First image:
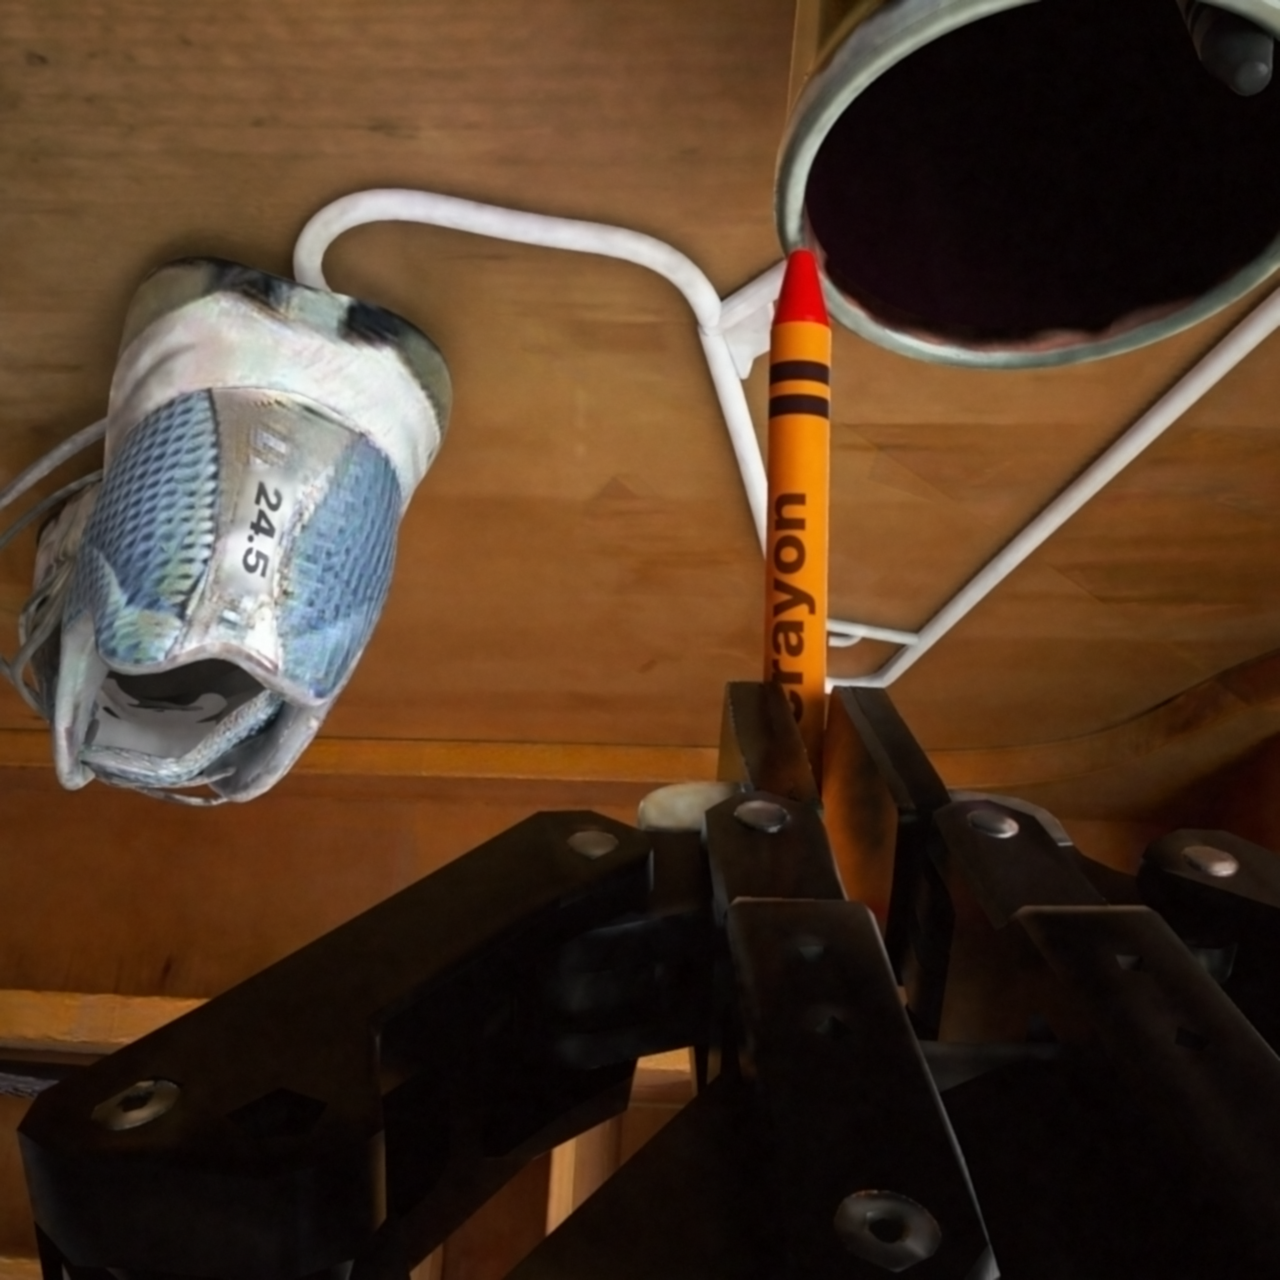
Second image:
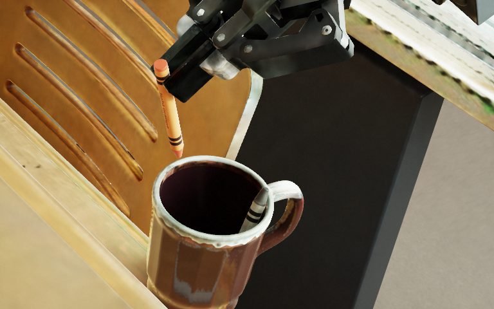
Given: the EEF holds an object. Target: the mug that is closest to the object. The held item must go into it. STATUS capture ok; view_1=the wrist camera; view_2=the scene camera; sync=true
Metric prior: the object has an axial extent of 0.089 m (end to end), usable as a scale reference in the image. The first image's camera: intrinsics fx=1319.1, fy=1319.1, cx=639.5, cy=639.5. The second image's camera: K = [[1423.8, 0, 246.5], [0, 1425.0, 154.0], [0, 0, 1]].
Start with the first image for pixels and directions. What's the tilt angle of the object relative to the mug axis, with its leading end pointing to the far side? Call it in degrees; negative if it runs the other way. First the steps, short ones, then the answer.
If it were straight, the object would be seen about 49° from end-on
It's seen about 68° from end-on
Its back end leans 68 - 49 = 19° to the far side, so its leading end points to the near side
Answer: -19

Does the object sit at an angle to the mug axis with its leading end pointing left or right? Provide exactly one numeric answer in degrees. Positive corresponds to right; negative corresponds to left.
+3

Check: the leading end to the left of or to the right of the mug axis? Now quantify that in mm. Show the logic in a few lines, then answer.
Leading end at [801, 251], mug at [1049, 208]
Gap along the axis ≈ 6.5 mm
Pushed straight in, it lands at [801, 215]
Its miss has a component of 248.0 px left
Scale that way ≈ 7.5 px/mm
Offset = 248.0 / 7.5 = 33.1 mm
Answer: Left, 33.1 mm
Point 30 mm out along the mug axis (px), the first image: [1066, 391]
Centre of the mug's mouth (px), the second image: [214, 195]
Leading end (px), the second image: [179, 156]
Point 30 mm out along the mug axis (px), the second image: [221, 158]
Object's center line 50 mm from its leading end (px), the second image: [168, 106]
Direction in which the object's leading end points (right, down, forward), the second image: [0.08, 0.58, 0.81]
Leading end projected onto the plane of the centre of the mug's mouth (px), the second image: [177, 163]

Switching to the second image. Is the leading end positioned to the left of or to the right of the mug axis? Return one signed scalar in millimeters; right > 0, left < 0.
-25.5

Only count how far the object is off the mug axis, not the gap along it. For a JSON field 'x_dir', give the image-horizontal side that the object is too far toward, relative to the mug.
left
